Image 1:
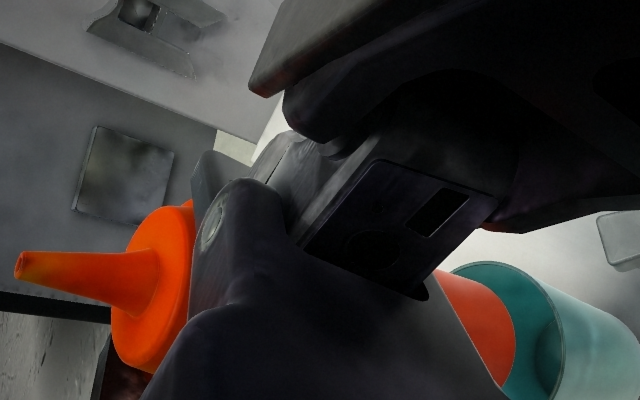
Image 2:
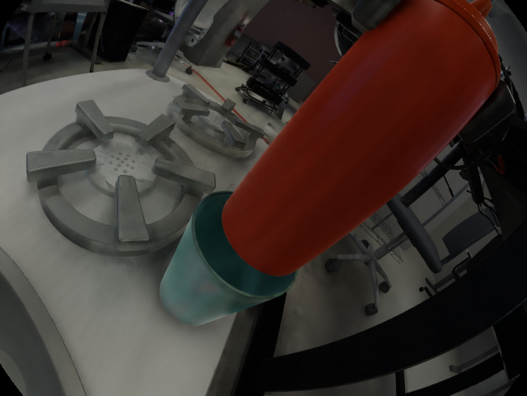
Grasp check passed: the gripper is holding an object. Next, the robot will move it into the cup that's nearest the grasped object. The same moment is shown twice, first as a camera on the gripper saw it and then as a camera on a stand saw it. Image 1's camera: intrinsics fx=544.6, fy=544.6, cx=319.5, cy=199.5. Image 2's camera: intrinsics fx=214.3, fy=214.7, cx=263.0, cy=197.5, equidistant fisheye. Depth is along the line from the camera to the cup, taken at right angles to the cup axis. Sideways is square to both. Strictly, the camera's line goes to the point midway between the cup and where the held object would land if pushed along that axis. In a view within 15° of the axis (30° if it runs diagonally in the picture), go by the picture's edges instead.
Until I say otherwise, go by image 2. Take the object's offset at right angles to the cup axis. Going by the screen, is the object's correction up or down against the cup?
The correction is up on the screen.
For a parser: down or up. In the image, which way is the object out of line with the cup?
down
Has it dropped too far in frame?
Yes
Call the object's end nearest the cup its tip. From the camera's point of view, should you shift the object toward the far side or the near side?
The far side
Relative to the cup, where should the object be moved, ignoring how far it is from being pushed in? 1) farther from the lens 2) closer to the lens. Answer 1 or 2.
1
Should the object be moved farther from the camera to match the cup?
Yes
